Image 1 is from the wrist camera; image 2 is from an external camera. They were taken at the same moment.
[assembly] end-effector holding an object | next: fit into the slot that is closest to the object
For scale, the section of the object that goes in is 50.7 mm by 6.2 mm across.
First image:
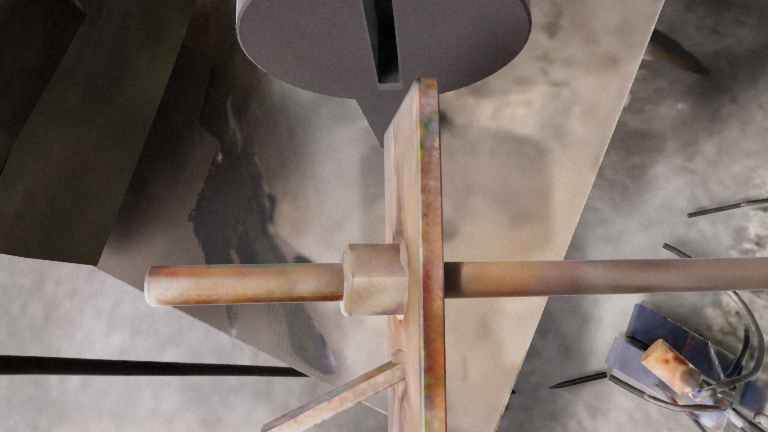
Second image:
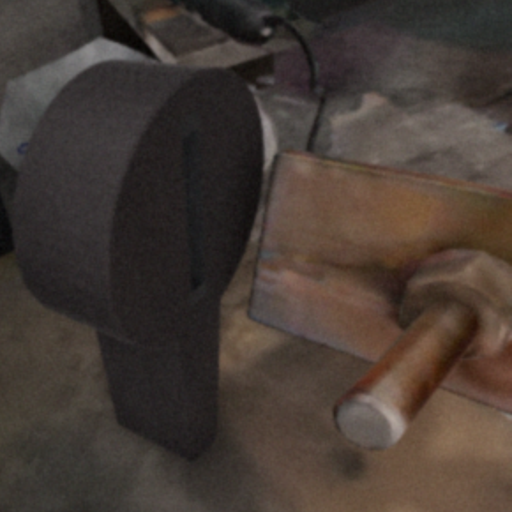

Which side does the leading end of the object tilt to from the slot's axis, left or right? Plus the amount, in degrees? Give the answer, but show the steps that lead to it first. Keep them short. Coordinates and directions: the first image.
Leading end at (407, 109)
50 mm back along its center line: (412, 280)
If it were straight, that would be at (411, 280)
The difference has a component of 1.0 px right
At about 3.59 px/mm, that's 1.0 / 3.59 = 0.3 mm
Its back end leans asin(0.3 / 50) = 0° that way
So: 0 deg

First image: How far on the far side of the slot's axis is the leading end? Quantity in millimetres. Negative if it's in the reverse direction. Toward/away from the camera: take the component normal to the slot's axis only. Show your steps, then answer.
The first image: leading end at (407, 109), slot at (384, 46)
The second image: leading end at (263, 236), slot at (194, 214)
Let g be the gap along the axis, d the offset away from the first image's camera, and s the offset to the right in the first image
s ≈ 6.3 mm
In the first image it looks 17.8 mm out along the axis: 0.89 g + 0.46 d - 0.01 s = 17.8
In the second image it looks 1.4 mm across the axis (down is positive): 0.84 d - 0.55 s = 1.4
Solving: g = 17.1 mm, d = 5.8 mm
So: 5.8

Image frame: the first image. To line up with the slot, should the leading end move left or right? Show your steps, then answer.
Leading end at (407, 109), slot at (384, 46)
Gap along the axis ≈ 17.1 mm
Pushed straight in, it lands at (405, 54)
Its miss has a component of 21.6 px right
Scale that way ≈ 3.4 px/mm
Offset = 21.6 / 3.4 = 6.4 mm
So: left

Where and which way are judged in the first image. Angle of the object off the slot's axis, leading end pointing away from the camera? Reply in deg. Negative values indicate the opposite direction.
-2

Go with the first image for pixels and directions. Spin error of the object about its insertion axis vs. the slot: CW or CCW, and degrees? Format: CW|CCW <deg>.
CW 13

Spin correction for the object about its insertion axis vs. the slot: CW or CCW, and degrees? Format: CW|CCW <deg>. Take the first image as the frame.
CCW 13
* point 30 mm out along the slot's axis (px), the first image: (385, 145)
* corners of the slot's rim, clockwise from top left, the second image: (182, 138), (197, 127), (204, 280), (192, 293)
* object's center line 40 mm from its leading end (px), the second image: (425, 281)
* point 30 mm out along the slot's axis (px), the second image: (300, 240)
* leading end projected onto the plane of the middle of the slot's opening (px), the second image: (206, 222)

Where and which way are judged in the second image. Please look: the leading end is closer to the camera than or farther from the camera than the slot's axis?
farther

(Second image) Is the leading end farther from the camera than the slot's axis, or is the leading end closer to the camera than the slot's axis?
farther

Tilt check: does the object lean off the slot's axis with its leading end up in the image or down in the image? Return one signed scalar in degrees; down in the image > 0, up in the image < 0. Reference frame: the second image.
-1
